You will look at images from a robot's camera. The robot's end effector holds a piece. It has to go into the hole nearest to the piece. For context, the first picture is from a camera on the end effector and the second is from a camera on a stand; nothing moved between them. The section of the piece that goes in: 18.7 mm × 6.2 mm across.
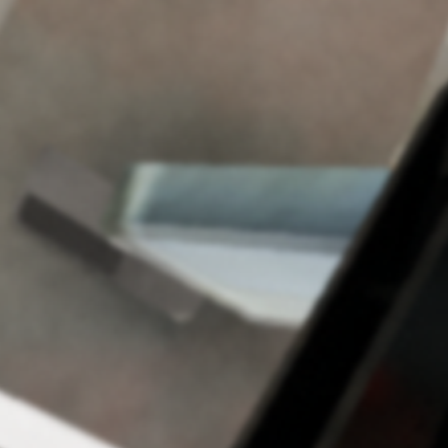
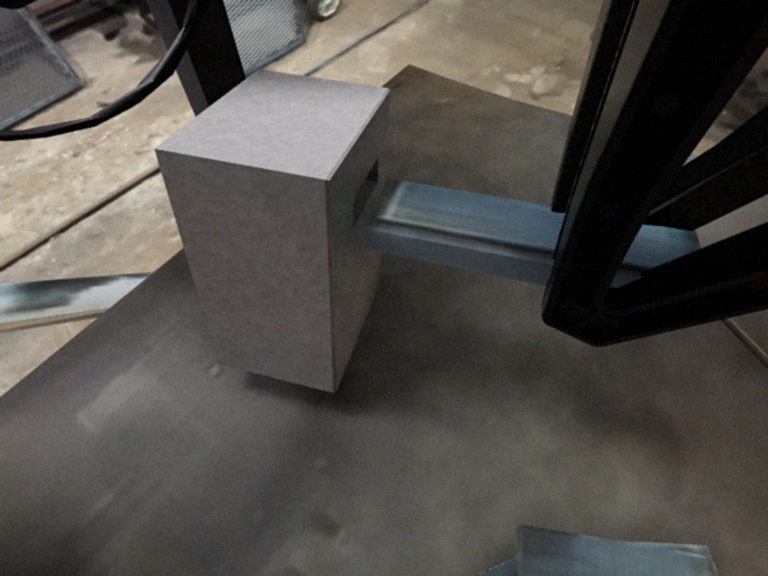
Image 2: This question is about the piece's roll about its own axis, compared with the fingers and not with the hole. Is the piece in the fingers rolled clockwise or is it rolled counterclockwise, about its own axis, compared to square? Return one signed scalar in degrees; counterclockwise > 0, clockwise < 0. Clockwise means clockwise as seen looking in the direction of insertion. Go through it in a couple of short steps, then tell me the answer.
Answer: Across its leading end, its midline runs from (377, 222) to (377, 198)
Square in the fingers, that would run from (377, 222) to (377, 199)
So it's rolled about 2° clockwise
Answer: -2
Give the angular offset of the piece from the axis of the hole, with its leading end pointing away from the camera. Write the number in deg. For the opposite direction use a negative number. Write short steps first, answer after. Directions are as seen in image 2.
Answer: If it were straight, the piece would be seen about 79° from end-on
It's seen about 77° from end-on
Its rear end leans 79 - 77 = 2° towards the camera, so its leading end points away from the camera
Answer: 2
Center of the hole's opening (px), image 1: (120, 238)
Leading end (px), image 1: (196, 248)
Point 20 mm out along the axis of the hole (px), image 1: (272, 243)
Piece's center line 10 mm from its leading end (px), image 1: (272, 254)
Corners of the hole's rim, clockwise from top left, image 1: (45, 142), (222, 255), (189, 327), (4, 219)
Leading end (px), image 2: (377, 210)
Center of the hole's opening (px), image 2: (366, 190)
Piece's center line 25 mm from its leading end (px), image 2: (495, 232)
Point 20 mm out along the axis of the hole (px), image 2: (457, 206)
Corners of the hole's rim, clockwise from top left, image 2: (378, 155), (377, 182), (353, 228), (353, 200)
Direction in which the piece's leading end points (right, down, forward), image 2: [-0.96, -0.21, 0.18]
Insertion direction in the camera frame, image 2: [-0.97, -0.21, 0.15]
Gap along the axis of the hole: 3.8 mm
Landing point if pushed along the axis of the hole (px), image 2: (360, 207)
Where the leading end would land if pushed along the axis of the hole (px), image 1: (169, 247)
